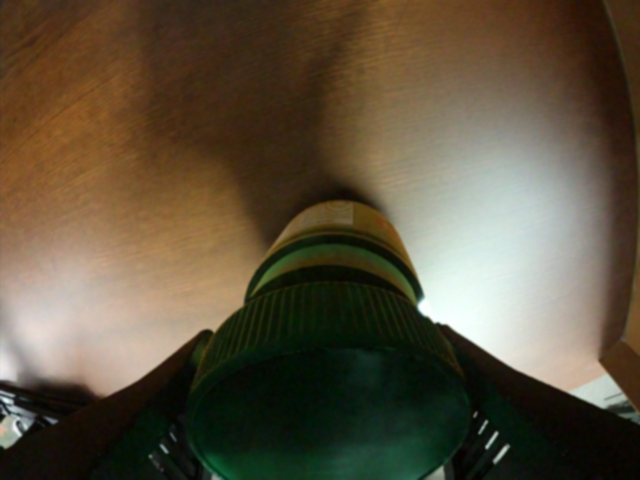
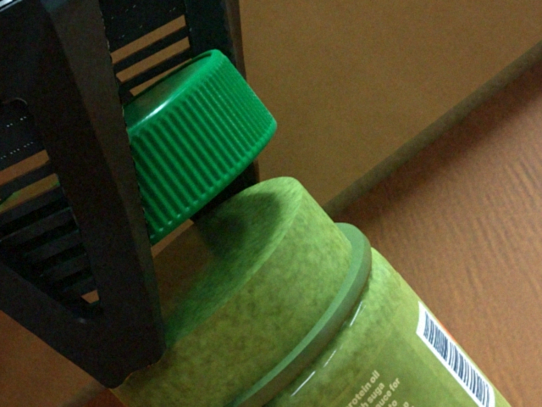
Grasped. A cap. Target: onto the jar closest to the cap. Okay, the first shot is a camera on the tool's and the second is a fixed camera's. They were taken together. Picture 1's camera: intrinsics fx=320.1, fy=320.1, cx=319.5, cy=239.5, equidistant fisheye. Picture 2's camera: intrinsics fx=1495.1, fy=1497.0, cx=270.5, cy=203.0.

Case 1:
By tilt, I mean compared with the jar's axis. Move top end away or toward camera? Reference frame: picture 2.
toward
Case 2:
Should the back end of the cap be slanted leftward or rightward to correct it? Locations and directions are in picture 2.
It should be slanted leftward.
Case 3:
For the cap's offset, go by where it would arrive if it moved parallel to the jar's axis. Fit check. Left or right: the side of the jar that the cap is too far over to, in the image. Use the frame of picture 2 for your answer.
Right
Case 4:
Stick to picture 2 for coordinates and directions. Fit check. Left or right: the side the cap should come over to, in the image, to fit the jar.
Left
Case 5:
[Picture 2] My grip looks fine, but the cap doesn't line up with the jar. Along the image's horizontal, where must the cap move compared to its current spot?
To the left of it.
